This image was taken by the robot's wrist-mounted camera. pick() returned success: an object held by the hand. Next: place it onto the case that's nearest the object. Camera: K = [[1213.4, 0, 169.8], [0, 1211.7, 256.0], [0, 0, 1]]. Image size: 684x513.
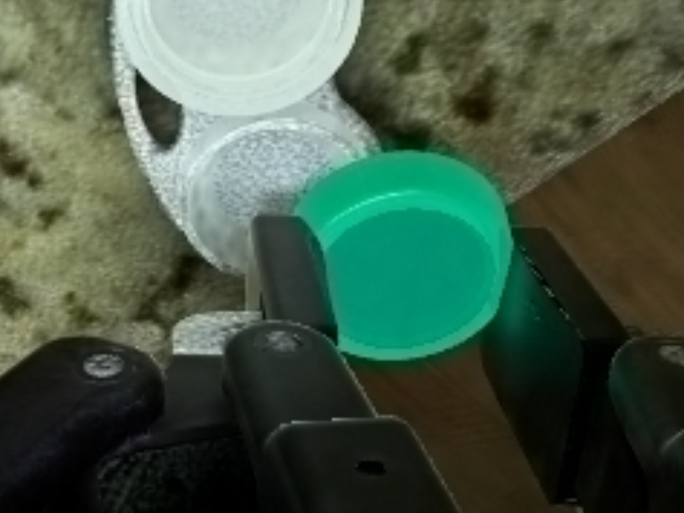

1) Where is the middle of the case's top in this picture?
(276, 205)
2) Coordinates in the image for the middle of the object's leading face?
(394, 242)
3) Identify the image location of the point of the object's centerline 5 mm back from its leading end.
(399, 265)
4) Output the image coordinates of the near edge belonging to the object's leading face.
(382, 151)
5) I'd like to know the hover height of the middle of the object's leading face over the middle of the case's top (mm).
4.6
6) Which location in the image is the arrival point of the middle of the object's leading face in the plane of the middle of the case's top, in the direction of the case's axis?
(390, 223)
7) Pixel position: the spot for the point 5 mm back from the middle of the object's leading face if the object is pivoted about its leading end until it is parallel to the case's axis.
(399, 265)
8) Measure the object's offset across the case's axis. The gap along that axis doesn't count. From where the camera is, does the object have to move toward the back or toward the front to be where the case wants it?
front
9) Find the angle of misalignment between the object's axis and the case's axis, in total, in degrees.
0
